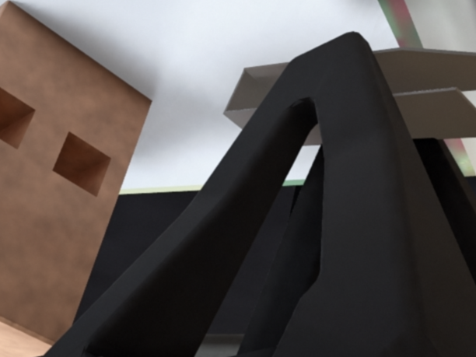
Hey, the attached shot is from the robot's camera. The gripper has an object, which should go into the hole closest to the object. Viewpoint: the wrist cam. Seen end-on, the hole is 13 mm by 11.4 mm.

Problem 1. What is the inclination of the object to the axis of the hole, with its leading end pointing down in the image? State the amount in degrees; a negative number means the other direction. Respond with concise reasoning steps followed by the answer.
Leading end at (254, 108)
30 mm back along its center line: (373, 97)
If it were straight, that would be at (377, 53)
The difference has a component of 37.9 px down in the image
At about 6.08 px/mm, that's 37.9 / 6.08 = 6.2 mm
Its back end leans asin(6.2 / 30) = 12° that way, so its leading end points up in the image
So: -12
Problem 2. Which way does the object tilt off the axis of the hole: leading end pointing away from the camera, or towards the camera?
away
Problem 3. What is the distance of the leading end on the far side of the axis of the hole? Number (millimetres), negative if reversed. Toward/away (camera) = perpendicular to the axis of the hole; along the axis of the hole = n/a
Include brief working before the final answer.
Leading end at (254, 108), hole at (82, 164)
Gap along the axis ≈ 61.7 mm
Pushed straight in, it lands at (76, 187)
Its miss has a component of 15.6 px towards the camera
Scale that way ≈ 3.51 px/mm
Offset = 15.6 / 3.51 = 4.4 mm
So: -4.4
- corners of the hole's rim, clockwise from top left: (68, 131), (111, 158), (96, 197), (52, 170)
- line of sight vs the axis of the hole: 36 deg
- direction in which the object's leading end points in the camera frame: [-0.67, 0.06, 0.74]
